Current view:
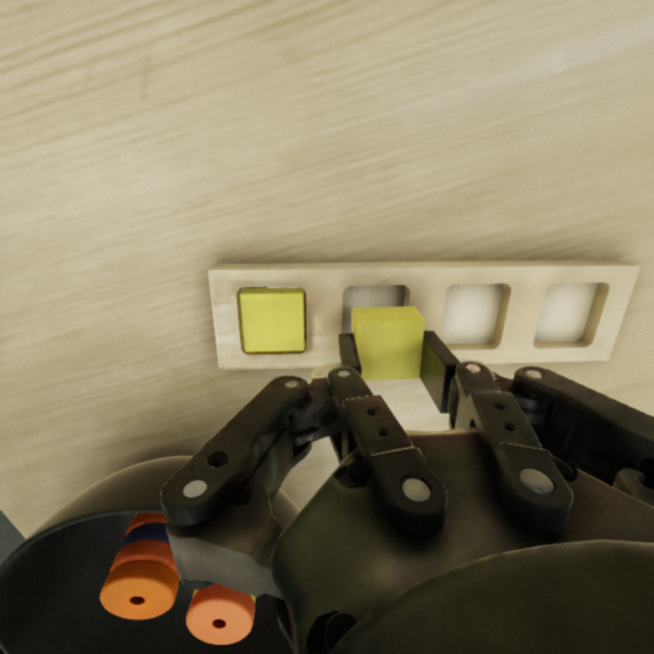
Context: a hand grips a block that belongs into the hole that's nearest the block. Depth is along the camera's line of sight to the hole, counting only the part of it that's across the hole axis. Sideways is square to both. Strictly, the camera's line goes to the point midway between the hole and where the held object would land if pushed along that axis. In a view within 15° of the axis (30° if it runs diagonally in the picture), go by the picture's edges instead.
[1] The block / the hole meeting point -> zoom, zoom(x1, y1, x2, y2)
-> zoom(290, 250, 460, 420)
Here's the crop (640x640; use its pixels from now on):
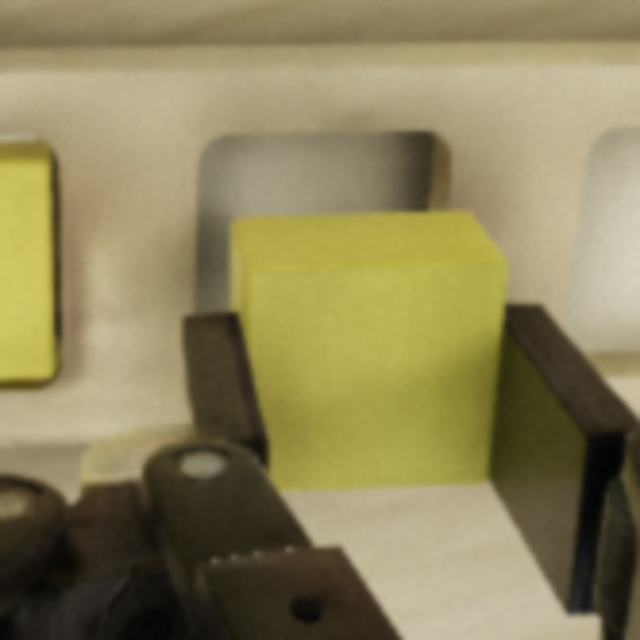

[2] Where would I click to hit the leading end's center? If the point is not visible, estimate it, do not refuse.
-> (346, 320)

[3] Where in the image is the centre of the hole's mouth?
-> (319, 263)

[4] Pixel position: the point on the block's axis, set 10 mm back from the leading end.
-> (360, 354)

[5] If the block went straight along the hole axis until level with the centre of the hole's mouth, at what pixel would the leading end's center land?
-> (334, 297)

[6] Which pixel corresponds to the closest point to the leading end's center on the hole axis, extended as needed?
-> (330, 285)

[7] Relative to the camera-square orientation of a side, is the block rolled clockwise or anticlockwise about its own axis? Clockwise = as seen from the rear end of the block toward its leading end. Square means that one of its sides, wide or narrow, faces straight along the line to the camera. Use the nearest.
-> Clockwise

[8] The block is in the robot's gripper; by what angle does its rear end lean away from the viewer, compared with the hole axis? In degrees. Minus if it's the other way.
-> 1

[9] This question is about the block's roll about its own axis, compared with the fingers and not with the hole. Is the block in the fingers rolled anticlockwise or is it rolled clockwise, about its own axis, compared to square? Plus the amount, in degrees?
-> 0 degrees

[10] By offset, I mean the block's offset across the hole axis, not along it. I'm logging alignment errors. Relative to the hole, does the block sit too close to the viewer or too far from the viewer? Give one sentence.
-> It sits too far from the viewer.

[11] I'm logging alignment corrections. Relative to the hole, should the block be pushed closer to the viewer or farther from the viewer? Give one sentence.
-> It should be pushed closer to the viewer.
